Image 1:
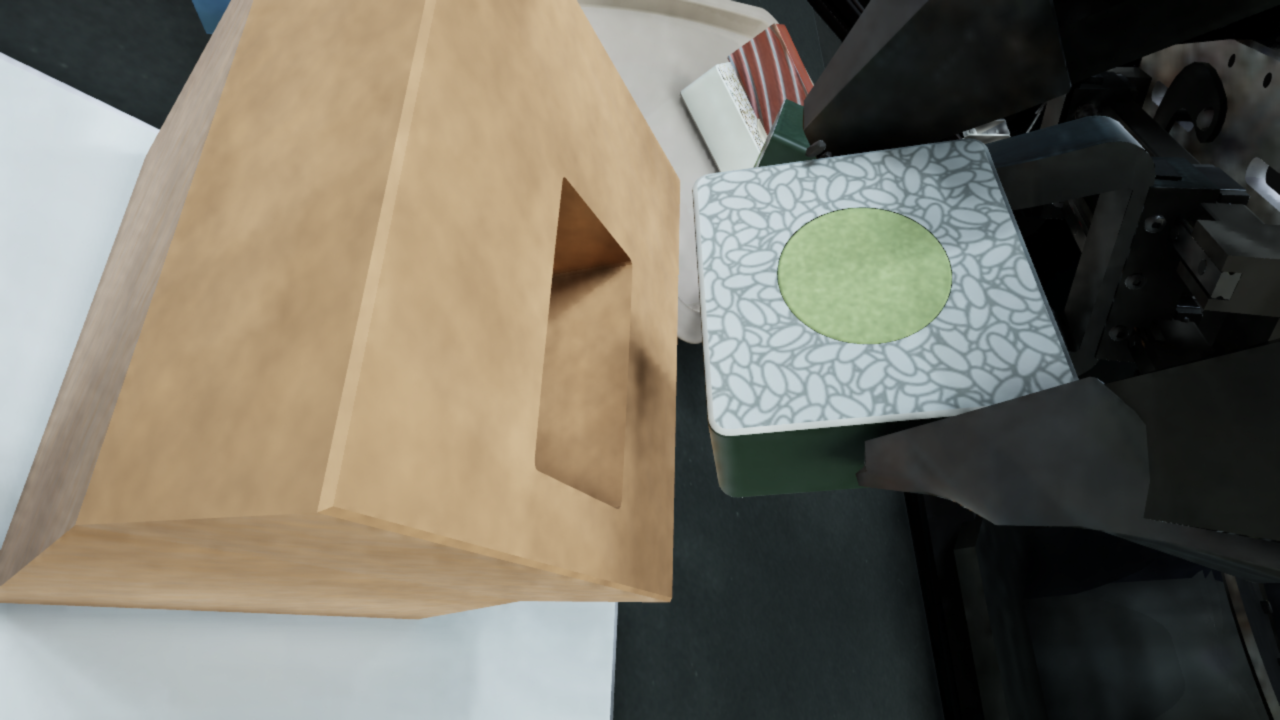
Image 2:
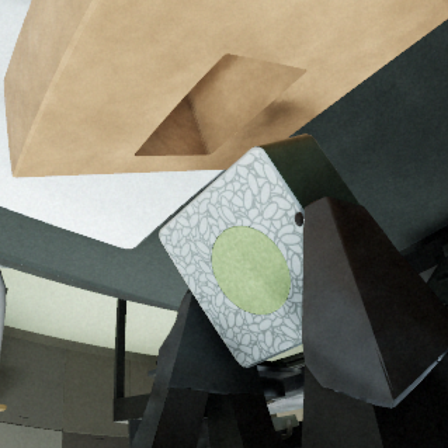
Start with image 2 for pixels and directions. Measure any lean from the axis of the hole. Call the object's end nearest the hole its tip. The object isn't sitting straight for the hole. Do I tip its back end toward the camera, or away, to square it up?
Toward
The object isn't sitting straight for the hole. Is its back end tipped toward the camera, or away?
Away
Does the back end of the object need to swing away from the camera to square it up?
No
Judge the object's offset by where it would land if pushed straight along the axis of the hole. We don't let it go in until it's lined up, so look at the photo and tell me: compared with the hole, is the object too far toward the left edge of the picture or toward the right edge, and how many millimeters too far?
Toward the left edge, 2 mm
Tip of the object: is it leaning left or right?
Left.
